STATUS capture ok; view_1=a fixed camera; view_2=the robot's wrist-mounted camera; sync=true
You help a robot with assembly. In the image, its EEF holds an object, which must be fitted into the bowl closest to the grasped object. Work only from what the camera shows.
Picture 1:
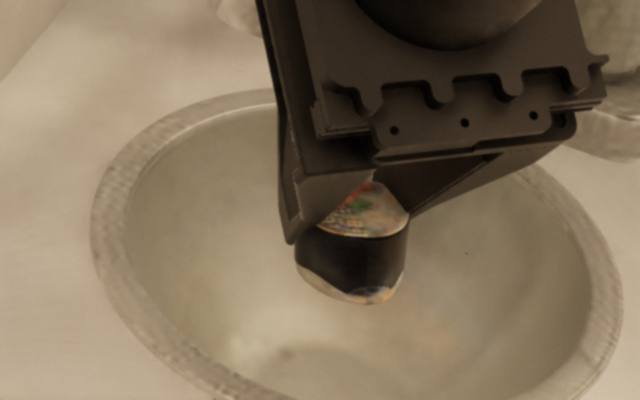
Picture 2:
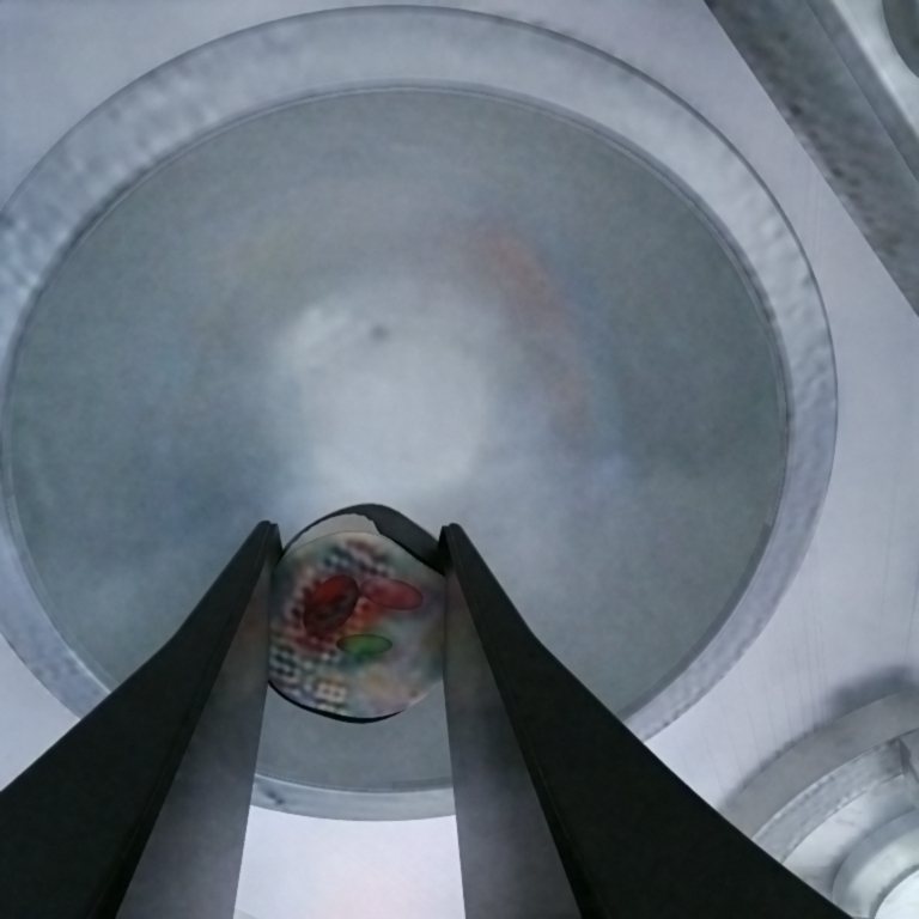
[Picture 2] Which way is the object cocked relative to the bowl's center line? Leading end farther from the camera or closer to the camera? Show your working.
Leading end at (367, 582)
20 mm back along its center line: (368, 640)
If it were straight, that would be at (368, 652)
The difference has a component of 11.6 px closer to the camera
At about 4.95 px/mm, that's 11.6 / 4.95 = 2.3 mm
Its back end leans asin(2.3 / 20) = 7° that way, so its leading end points farther from the camera
So: farther
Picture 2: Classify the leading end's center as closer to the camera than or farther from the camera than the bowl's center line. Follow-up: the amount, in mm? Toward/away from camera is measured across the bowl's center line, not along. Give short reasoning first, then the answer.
Picture 2: leading end at (367, 582), bowl at (418, 516)
Picture 1: leading end at (351, 274), bowl at (360, 247)
Let g be the gap along the axis, d the offset away from picture 2's camera, and s the offset to the right in picture 2
s ≈ -10.3 mm
In picture 2 it looks 10.8 mm out along the axis: 0.49 g + 0.87 d + 0.07 s = 10.8
In picture 1 it looks -8.3 mm out along the axis: 0.78 g - 0.5 d + 0.38 s = -8.3
Solving: g = 2.1 mm, d = 12.1 mm
So: farther, 12.1 mm
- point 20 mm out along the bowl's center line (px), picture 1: (374, 195)
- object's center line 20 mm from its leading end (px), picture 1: (361, 217)
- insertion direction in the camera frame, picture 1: [-0.18, 0.77, 0.62]
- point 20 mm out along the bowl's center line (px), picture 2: (427, 577)
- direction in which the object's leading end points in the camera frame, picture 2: [-0.13, -0.31, 0.94]
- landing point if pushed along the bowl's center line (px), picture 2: (367, 576)
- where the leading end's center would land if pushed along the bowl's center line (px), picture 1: (349, 279)
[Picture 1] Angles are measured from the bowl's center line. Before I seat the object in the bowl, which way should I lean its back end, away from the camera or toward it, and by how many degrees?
Toward the camera, by 6 degrees.
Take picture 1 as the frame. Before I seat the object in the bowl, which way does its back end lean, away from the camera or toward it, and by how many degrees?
Away from the camera, by 6 degrees.
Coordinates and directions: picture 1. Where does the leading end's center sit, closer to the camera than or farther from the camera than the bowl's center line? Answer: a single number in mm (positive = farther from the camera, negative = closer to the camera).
-15.8
